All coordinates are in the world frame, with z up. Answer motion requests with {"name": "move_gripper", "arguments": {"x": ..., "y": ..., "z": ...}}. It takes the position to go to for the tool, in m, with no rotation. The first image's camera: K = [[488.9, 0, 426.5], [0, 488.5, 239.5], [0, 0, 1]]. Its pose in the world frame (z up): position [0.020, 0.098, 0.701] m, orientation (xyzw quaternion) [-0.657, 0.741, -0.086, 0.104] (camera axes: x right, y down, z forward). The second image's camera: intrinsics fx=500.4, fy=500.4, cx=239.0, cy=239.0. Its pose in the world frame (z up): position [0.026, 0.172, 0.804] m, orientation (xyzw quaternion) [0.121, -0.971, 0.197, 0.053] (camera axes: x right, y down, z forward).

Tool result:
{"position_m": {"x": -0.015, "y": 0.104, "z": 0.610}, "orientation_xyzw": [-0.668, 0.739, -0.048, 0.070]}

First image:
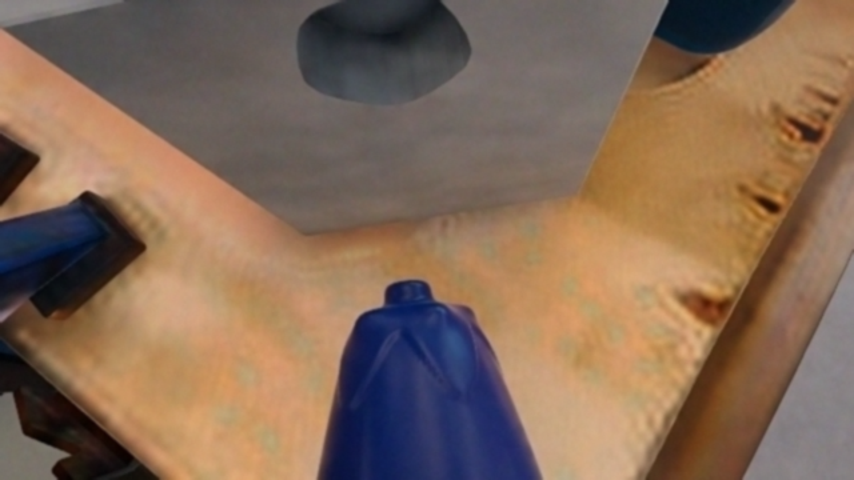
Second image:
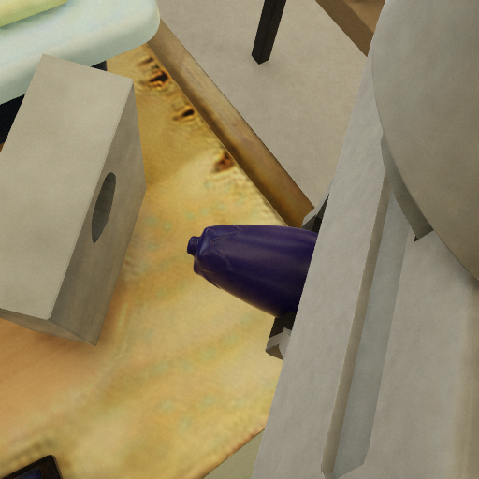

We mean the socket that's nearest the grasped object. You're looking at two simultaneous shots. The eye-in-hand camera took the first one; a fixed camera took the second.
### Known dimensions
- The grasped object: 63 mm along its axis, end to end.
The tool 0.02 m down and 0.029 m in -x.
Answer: {"name": "move_gripper", "arguments": {"x": -0.044, "y": 0.104, "z": 0.590}}
